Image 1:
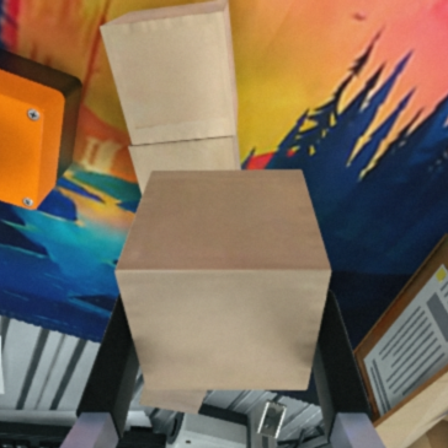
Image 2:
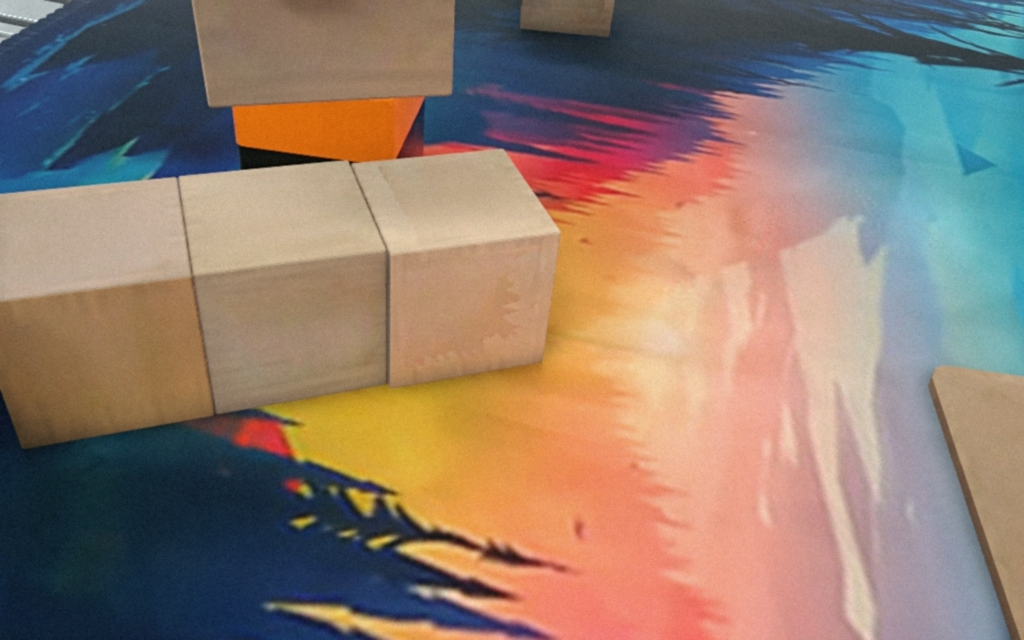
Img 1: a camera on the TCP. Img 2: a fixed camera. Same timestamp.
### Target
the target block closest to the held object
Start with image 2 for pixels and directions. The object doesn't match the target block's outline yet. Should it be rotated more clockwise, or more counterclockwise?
It should be rotated more counterclockwise.
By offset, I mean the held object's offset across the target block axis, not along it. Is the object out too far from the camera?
No
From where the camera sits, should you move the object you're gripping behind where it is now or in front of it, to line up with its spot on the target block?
Behind
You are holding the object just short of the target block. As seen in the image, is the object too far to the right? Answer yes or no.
Yes
